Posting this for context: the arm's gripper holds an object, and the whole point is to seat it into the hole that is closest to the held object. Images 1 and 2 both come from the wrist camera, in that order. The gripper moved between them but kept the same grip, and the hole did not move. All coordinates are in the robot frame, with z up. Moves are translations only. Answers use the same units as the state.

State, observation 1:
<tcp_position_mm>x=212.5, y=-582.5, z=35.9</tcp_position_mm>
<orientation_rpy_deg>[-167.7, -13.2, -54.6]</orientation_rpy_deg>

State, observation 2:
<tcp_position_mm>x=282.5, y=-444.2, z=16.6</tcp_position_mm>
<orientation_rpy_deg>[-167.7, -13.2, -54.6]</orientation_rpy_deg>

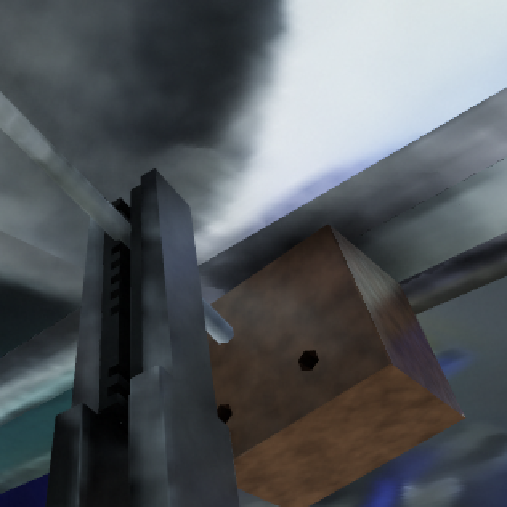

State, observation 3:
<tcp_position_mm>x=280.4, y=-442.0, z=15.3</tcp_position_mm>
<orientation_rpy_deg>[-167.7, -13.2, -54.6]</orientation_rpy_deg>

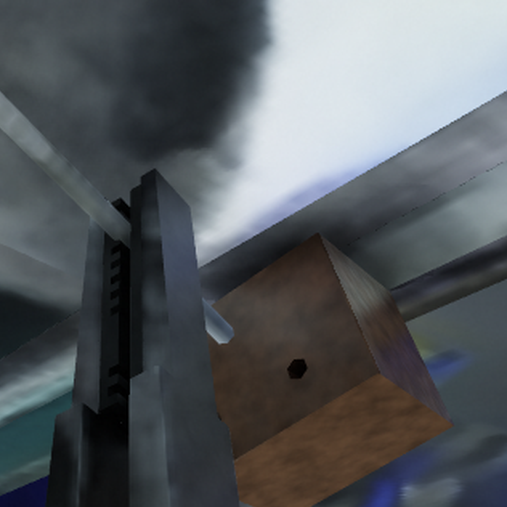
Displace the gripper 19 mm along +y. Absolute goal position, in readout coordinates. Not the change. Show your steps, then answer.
Now at x=280.4, y=-442.0, z=15.3
Move by x=0.0, y=19.0, z=0.0
x: 280.4 + 0.0 = 280.4
y: -442.0 + 19.0 = -423.0
z: 15.3 + 0.0 = 15.3
So: x=280.4, y=-423.0, z=15.3
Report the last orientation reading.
[-167.7, -13.2, -54.6]
